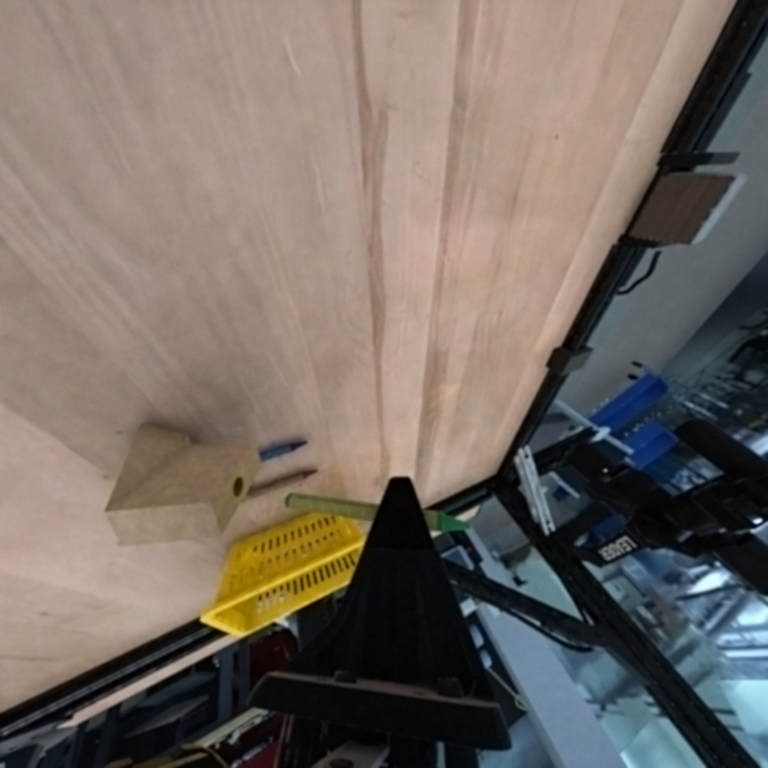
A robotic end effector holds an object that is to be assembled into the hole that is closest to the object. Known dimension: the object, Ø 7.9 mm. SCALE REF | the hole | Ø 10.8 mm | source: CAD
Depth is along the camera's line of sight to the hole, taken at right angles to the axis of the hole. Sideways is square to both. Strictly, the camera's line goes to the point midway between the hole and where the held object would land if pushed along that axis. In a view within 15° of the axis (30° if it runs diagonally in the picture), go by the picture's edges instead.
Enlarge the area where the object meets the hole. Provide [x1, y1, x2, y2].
[210, 420, 390, 600]
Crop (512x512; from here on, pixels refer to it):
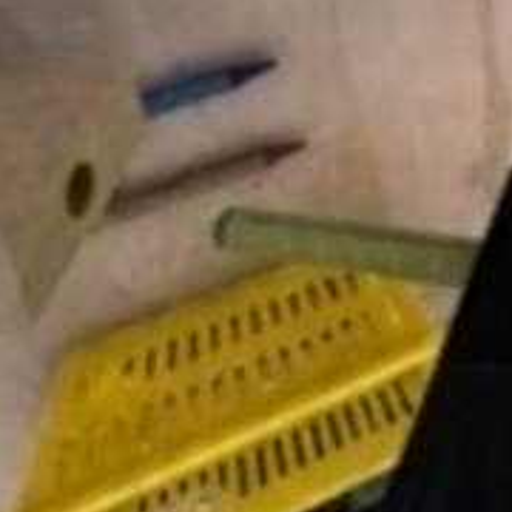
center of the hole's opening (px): [81, 189]
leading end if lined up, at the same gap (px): [233, 176]
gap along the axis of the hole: 29 mm
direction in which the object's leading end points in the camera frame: [-0.96, 0.02, 0.29]
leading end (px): [224, 228]
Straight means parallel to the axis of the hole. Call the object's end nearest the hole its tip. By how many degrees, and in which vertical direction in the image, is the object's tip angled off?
10.0° up
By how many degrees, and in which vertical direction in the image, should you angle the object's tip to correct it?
10.0° down
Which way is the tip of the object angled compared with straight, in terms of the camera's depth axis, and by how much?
Away from the camera, 18.7°
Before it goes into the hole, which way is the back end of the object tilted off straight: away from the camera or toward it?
The back end is tilted 18.7° toward the camera.
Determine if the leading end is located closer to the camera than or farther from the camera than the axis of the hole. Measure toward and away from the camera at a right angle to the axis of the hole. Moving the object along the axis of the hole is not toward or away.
closer
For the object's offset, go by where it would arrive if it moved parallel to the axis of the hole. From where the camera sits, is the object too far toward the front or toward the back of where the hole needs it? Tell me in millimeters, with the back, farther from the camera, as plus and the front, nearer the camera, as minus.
-4 mm
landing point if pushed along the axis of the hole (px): [63, 243]
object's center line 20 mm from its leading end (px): [318, 242]
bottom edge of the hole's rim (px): [77, 220]
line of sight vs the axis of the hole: 64.0°
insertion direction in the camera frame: [-1.00, 0.06, -0.07]
